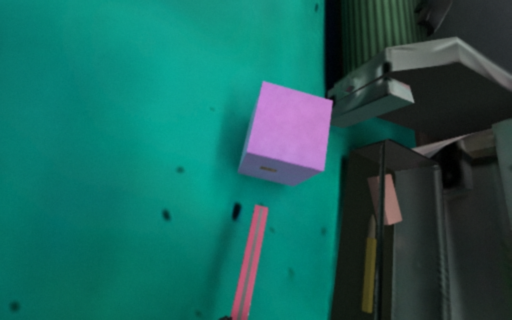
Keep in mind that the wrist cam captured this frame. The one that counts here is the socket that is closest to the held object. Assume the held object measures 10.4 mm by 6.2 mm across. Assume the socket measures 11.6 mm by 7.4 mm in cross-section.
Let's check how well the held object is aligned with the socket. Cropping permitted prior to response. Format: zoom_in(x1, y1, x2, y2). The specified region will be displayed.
zoom_in(200, 140, 330, 270)
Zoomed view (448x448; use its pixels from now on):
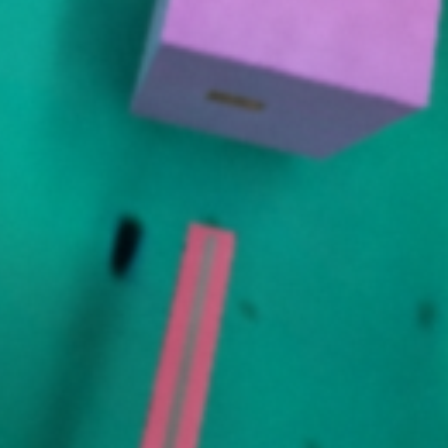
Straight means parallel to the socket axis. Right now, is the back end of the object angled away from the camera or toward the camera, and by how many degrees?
Toward the camera, 13 degrees
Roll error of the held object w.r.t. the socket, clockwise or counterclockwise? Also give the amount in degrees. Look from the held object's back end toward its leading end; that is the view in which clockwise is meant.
Unclear from this view: somewhere between 5° clockwise and 29° counterclockwise. I'd look again from closer, or from another side.
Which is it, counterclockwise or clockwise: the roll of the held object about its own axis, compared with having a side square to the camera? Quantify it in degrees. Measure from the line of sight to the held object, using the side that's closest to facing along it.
Unclear from this view: somewhere between 8° clockwise and 26° counterclockwise. I'd look again from closer, or from another side.
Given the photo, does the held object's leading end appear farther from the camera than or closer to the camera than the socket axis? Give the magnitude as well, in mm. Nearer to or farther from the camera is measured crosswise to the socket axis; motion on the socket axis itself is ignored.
Unclear from this view: somewhere between 9 mm closer and 4 mm farther. I'd look again from closer, or from another side.
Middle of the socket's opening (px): (235, 100)
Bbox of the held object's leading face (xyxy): [187, 221, 237, 241]
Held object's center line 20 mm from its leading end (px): (193, 322)
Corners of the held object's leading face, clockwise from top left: (190, 221), (237, 232), (233, 241), (187, 230)
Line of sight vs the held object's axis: 70°
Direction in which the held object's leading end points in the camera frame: [0.20, -0.84, 0.51]
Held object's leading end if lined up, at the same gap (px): (209, 230)
